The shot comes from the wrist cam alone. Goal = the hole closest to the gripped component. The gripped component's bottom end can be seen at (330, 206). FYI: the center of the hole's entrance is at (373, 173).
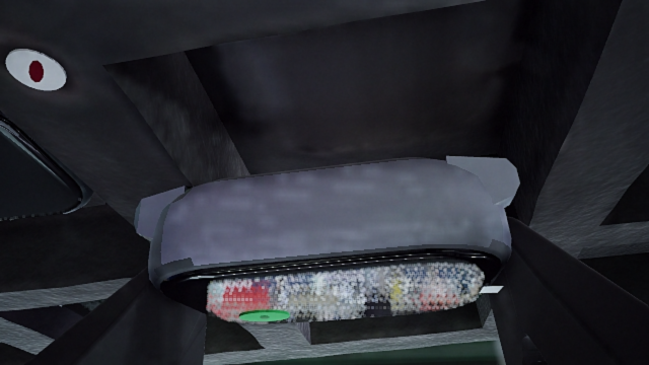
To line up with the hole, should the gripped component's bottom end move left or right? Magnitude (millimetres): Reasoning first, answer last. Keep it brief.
Leading end at (330, 206), hole at (373, 173)
Gap along the axis ≈ 6.0 mm
Pushed straight in, it lands at (328, 174)
Its miss has a component of 45.5 px left
Scale that way ≈ 6.22 px/mm
Offset = 45.5 / 6.22 = 7.3 mm
Answer: right, 7.3 mm
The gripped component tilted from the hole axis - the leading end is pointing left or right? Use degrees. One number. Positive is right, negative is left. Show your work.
Leading end at (330, 206)
10 mm back along its center line: (333, 271)
If it were straight, that would be at (333, 267)
The difference has a component of 1.1 px left
At about 7.02 px/mm, that's 1.1 / 7.02 = 0.2 mm
Its rear end leans asin(0.2 / 10) = 1° that way, so its leading end points right
Answer: 1
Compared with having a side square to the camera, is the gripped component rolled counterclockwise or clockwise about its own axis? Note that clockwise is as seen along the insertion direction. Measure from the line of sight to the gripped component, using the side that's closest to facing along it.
counterclockwise
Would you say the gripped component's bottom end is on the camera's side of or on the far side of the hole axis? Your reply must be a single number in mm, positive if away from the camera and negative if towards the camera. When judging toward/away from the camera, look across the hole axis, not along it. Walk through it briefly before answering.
Leading end at (330, 206), hole at (373, 173)
Gap along the axis ≈ 6.0 mm
Pushed straight in, it lands at (328, 174)
Its miss has a component of 3.6 px towards the camera
Scale that way ≈ 3.54 px/mm
Offset = 3.6 / 3.54 = 1.0 mm
Answer: -1.0
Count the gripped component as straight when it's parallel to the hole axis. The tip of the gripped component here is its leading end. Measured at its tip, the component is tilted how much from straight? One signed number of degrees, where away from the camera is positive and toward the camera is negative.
-8°
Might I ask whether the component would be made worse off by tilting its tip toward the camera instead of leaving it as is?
Yes
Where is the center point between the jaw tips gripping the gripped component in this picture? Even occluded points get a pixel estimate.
(335, 268)
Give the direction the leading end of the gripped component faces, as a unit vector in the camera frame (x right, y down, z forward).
[-0.04, -0.90, 0.44]
